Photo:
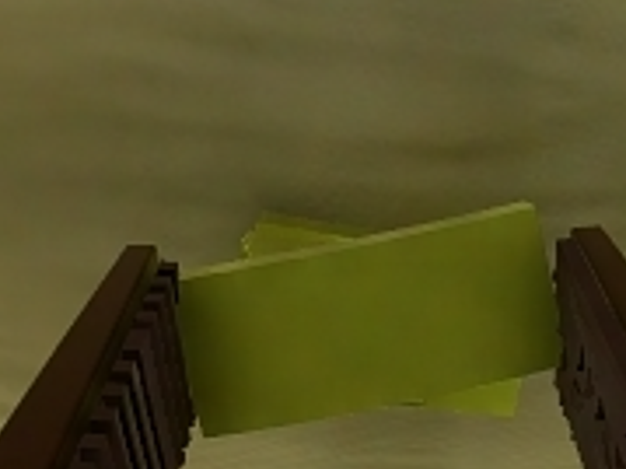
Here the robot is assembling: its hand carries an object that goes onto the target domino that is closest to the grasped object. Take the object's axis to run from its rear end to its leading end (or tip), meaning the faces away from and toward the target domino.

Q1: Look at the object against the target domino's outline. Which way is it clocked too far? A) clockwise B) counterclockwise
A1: B
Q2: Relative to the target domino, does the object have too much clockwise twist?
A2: No.
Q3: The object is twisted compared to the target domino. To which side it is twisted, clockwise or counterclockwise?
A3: Counterclockwise
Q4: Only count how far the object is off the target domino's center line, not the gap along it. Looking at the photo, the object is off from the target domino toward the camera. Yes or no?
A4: Yes
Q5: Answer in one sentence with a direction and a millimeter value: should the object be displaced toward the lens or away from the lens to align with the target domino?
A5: It should be displaced 15.4 mm away from the lens.
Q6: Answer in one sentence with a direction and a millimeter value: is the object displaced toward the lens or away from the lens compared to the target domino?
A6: It is displaced 15.4 mm toward the lens.
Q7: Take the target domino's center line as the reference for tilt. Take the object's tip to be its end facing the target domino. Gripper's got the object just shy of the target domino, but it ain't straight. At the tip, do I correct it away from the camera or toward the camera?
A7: Toward
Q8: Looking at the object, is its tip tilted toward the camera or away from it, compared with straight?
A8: away
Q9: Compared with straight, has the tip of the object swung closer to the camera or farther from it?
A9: farther
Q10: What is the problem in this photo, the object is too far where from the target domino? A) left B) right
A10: A
